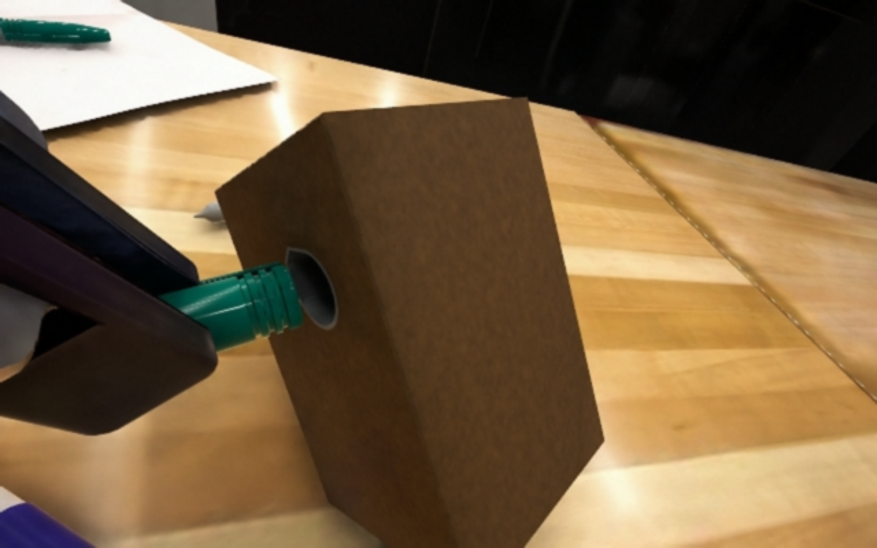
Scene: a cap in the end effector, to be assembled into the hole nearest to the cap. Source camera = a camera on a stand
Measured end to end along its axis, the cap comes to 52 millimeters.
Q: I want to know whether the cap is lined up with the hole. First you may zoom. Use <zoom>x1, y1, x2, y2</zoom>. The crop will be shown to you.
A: <zoom>210, 170, 410, 370</zoom>
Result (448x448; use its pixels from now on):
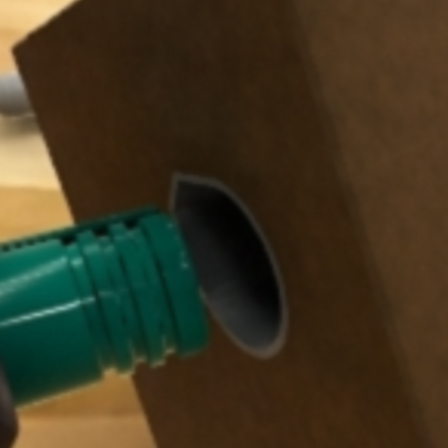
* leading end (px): (185, 273)
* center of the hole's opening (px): (224, 260)
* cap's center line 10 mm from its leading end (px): (58, 310)
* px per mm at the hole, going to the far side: 4.9
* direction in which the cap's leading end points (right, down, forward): [0.85, -0.27, 0.45]
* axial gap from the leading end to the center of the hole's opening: 4 mm
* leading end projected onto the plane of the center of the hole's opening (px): (225, 258)
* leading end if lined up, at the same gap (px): (184, 275)
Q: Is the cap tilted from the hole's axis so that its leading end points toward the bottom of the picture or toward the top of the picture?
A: down
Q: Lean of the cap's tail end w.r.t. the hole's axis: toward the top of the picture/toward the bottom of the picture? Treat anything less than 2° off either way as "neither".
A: up
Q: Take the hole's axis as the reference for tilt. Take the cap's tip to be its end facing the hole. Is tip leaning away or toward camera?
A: toward
